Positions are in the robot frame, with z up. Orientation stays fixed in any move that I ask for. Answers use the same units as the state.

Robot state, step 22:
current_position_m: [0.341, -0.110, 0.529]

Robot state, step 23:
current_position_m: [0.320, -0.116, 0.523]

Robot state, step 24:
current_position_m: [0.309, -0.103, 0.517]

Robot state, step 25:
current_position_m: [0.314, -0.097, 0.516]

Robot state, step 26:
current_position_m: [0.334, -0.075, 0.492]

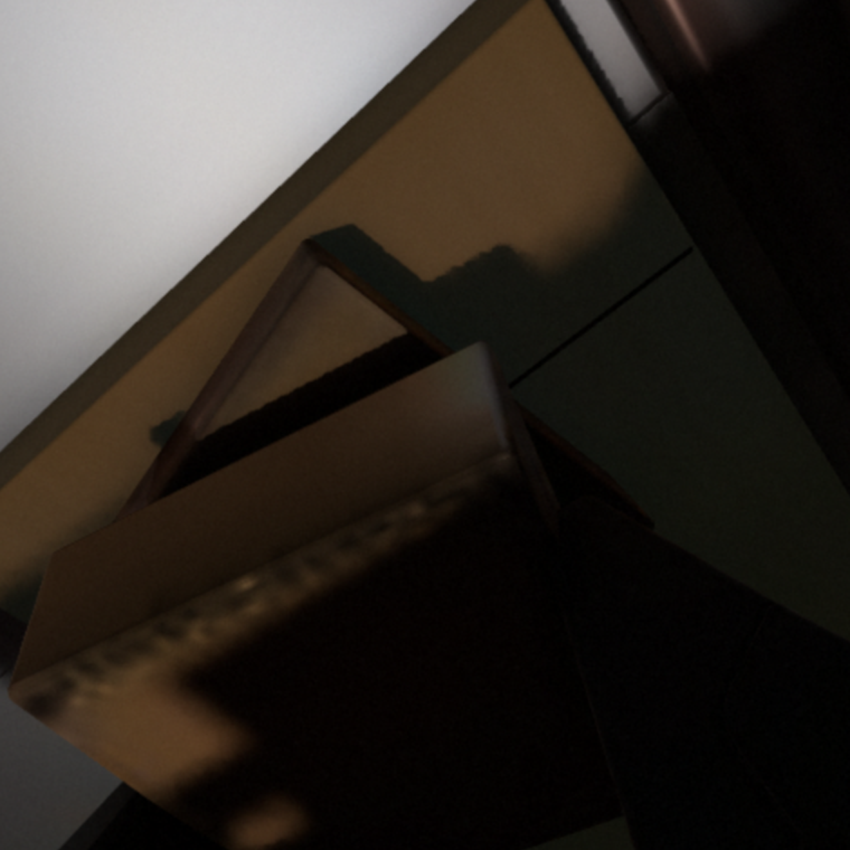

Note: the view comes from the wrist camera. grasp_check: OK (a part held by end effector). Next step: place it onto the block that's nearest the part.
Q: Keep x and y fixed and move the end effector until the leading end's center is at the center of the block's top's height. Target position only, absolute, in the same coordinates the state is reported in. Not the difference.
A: [0.334, -0.075, 0.483]
